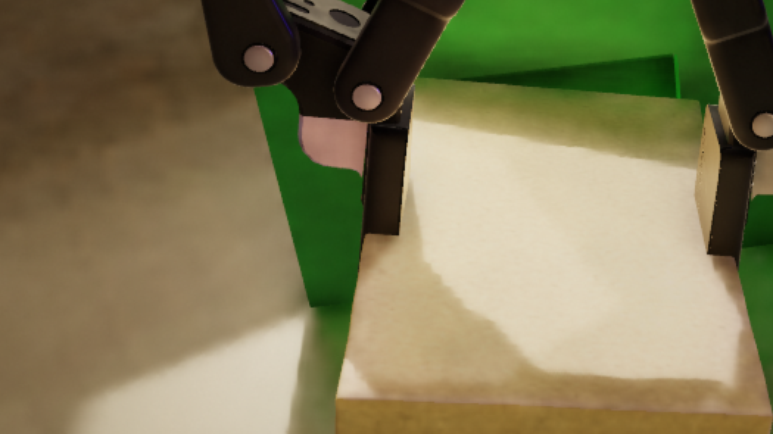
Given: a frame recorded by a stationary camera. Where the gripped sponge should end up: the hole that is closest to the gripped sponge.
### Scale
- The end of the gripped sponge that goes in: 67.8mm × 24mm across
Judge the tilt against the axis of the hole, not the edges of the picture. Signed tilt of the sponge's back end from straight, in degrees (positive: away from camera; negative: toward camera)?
-8.5°
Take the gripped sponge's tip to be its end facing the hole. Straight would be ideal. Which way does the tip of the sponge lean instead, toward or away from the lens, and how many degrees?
Away from the lens, 8.5°
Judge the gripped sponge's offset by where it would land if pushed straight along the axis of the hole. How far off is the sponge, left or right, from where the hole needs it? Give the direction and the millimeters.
3 mm right
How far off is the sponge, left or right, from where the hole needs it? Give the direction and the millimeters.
3 mm right
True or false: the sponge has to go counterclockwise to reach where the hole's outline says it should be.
True.
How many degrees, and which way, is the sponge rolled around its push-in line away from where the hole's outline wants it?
11.7° clockwise.
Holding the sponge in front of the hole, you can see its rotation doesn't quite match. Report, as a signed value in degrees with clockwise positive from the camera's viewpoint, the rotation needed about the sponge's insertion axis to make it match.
-11.7 degrees
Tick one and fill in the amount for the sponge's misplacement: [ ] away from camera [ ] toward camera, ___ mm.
Toward camera, 3 mm
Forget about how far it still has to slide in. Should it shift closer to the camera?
No
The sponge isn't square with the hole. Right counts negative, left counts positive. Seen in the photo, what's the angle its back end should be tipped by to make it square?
-2.0°
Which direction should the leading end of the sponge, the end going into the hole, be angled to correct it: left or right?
left
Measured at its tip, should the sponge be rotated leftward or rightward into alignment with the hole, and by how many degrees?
Leftward, 2.0°
